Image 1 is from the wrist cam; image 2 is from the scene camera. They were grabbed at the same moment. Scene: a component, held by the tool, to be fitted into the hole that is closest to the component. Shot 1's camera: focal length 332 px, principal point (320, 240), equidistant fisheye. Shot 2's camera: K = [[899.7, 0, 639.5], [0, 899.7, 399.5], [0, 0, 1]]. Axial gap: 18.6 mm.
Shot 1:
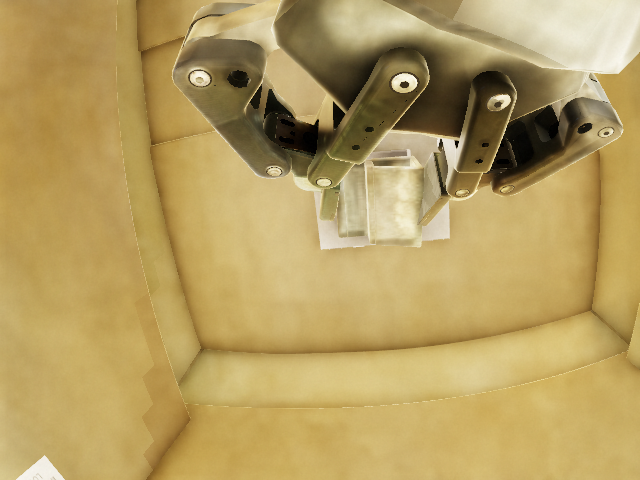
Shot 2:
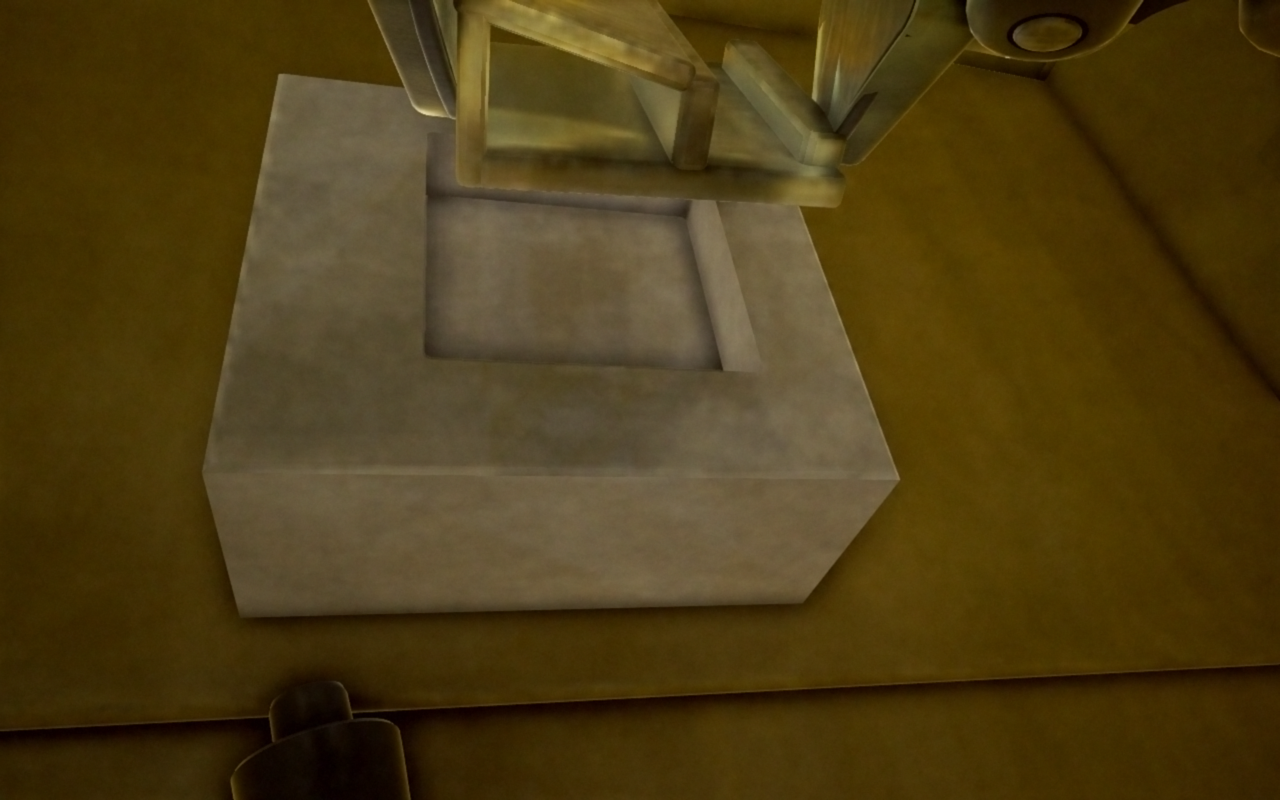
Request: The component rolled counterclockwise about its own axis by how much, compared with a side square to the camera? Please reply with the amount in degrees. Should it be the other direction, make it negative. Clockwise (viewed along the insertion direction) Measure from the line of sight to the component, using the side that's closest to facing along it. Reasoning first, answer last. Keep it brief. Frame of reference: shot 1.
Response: Across its leading end, its midline runs from (335, 200) to (413, 193)
Square to the camera, that would run from (337, 209) to (412, 184)
So it's rolled about 15° clockwise
So: -15

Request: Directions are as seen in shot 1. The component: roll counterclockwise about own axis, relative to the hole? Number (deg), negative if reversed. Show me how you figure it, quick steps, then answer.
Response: Across its leading end, its midline runs from (335, 200) to (413, 193)
Matched to the hole, that would run from (335, 201) to (413, 192)
So it's rolled about 1° clockwise
So: -1

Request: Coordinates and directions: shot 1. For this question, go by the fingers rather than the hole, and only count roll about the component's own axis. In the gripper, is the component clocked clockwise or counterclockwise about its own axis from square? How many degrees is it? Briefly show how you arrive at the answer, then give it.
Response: Across its leading end, its midline runs from (335, 200) to (413, 193)
Square in the fingers, that would run from (335, 194) to (413, 199)
So it's rolled about 10° counterclockwise
So: 10° counterclockwise

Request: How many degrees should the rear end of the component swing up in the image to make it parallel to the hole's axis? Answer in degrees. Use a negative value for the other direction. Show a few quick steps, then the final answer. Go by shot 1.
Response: Leading end at (374, 196)
10 mm back along its center line: (377, 205)
If it were straight, that would be at (376, 199)
The difference has a component of 5.3 px down in the image
At about 1.98 px/mm, that's 5.3 / 1.98 = 2.7 mm
Its rear end leans asin(2.7 / 10) = 16° that way, so its leading end points up in the image
So: 16

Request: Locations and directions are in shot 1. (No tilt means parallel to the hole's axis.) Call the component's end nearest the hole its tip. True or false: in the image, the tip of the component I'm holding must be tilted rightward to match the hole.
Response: True

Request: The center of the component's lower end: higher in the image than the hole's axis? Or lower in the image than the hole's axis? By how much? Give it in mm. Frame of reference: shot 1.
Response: 0.9 mm lower

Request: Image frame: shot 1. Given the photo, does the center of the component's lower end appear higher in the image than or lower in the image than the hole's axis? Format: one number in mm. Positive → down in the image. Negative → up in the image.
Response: 0.9
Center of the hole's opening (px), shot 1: (376, 190)
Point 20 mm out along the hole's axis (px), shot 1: (379, 195)
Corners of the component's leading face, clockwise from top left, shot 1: (331, 161), (414, 155), (412, 228), (338, 235)
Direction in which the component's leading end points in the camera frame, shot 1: [0.01, -0.53, 0.85]
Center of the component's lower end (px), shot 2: (627, 131)
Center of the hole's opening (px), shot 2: (584, 244)
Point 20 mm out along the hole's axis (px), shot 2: (613, 122)
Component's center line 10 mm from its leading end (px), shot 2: (637, 48)
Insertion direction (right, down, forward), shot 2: [-0.22, 0.62, 0.75]
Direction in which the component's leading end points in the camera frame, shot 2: [-0.13, 0.81, 0.57]
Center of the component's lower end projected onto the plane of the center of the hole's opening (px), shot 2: (599, 242)
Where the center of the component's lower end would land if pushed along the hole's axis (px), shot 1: (372, 191)
